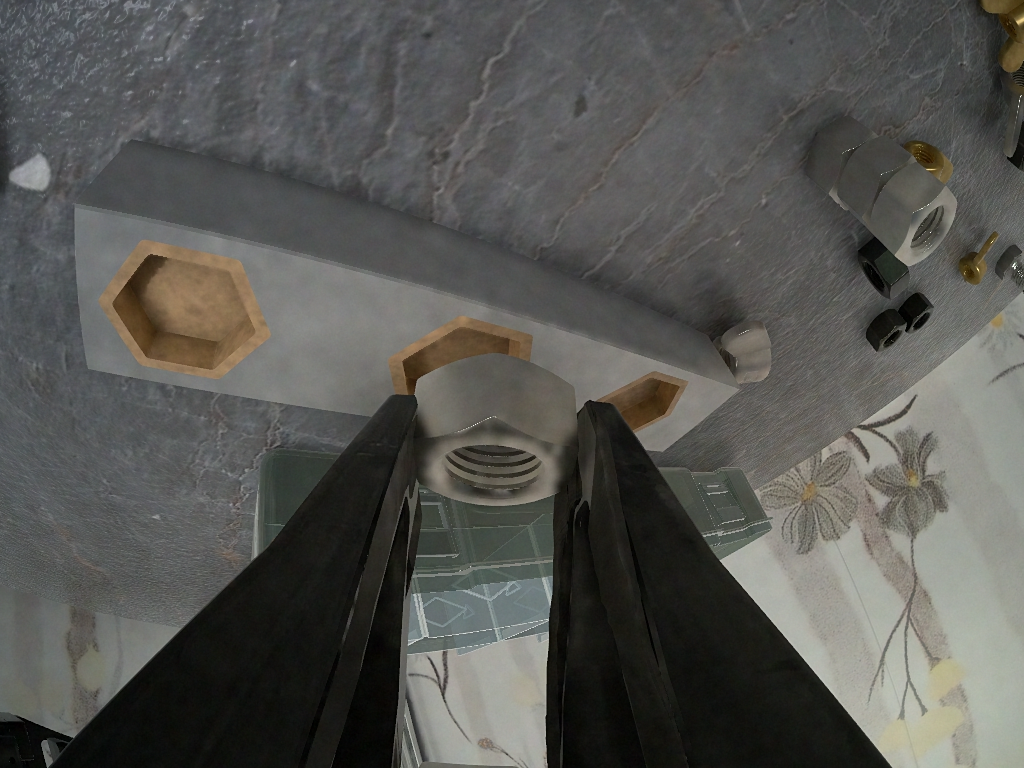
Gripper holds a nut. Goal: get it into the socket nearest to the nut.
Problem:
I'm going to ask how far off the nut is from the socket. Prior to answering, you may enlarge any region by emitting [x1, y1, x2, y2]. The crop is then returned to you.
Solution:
[170, 20, 640, 490]
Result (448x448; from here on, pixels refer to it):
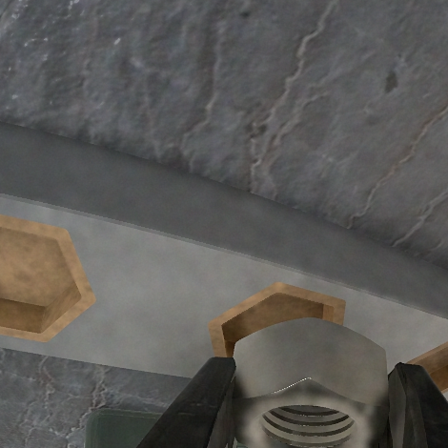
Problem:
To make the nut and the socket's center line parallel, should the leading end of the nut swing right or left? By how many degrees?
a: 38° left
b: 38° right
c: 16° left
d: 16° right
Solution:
c
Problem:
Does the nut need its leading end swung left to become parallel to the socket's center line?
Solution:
yes
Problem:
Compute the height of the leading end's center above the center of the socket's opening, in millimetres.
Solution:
21 mm
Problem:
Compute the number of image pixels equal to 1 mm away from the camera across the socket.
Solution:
2.7
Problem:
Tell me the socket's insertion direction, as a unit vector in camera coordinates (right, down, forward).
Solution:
[-0.25, -0.77, 0.58]
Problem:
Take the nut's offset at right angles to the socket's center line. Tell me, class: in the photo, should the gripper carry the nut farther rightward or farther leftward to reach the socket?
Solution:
It should carry it farther leftward.
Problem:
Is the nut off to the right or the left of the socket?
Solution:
It's off to the right.
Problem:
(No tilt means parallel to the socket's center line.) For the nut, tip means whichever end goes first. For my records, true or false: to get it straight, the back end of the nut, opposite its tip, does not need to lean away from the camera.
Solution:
False
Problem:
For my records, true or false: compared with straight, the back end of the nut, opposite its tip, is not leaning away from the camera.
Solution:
True
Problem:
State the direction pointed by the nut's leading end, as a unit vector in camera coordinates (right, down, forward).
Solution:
[0.02, -0.79, 0.62]
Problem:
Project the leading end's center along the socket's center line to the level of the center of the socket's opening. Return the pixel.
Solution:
[285, 278]
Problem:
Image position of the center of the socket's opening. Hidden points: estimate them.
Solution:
[278, 337]
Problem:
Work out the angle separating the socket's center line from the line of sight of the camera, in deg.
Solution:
52°
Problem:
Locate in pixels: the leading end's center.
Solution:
[309, 364]
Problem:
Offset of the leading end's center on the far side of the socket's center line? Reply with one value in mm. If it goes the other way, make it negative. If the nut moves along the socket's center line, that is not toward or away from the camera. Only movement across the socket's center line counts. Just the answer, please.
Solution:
-17
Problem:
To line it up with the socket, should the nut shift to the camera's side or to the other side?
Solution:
the other side
